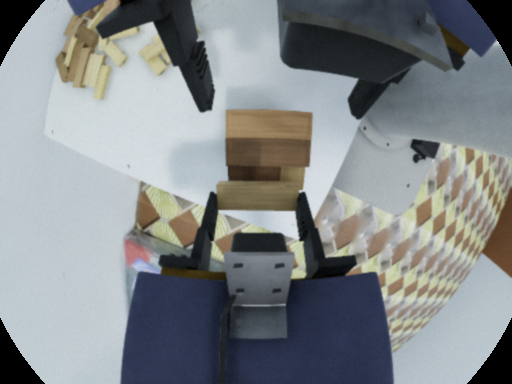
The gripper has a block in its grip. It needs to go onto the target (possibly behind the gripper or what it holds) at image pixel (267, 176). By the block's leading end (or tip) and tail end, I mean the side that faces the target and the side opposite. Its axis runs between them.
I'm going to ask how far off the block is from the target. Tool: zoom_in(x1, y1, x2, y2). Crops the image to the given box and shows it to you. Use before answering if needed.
zoom_in(210, 120, 320, 230)
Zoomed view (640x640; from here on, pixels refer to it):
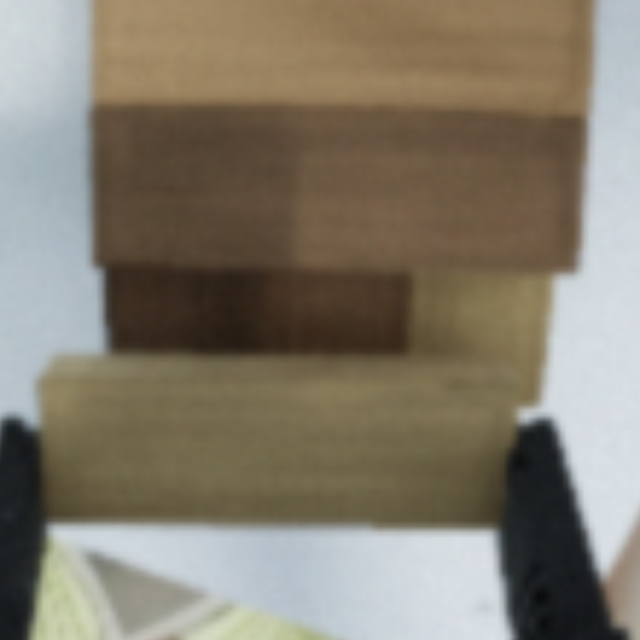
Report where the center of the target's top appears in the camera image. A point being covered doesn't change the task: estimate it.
[334, 327]
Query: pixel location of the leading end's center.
[277, 425]
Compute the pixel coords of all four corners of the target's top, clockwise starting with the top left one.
[259, 248], [413, 252], [405, 402], [256, 399]
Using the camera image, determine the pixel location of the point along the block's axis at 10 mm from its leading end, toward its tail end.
[278, 449]
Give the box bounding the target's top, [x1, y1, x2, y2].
[256, 248, 413, 402]
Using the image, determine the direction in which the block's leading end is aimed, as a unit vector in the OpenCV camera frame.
[0.00, -0.33, 0.95]
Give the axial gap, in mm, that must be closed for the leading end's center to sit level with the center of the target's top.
Hard to tell when looking along the axis: about 0 to 9 mm. A side view would help.
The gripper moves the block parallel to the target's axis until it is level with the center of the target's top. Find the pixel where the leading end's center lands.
[277, 419]
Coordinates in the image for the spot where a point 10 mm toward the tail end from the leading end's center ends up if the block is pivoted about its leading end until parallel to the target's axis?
[279, 448]
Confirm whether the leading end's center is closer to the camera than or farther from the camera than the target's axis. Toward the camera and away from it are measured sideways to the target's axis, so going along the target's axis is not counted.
farther
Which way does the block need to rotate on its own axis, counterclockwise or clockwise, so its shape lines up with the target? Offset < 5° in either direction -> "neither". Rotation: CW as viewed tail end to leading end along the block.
neither
